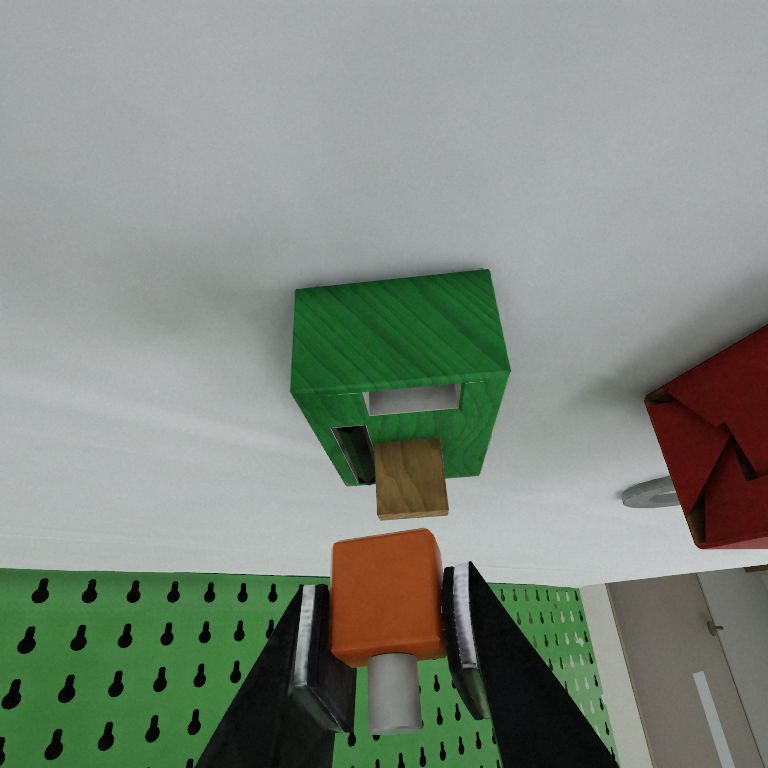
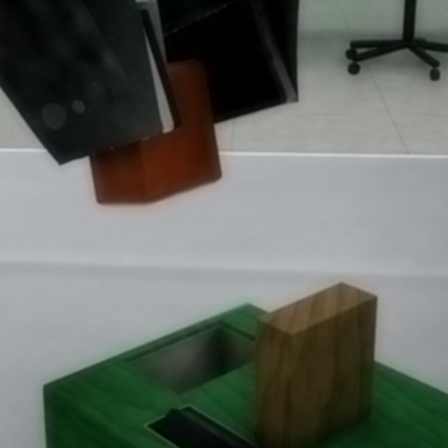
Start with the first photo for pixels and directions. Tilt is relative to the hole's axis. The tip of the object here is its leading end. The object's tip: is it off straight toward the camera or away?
Away, by 14°.
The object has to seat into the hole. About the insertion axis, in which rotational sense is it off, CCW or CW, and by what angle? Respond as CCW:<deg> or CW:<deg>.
CCW:8
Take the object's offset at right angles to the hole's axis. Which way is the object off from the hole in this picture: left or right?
left
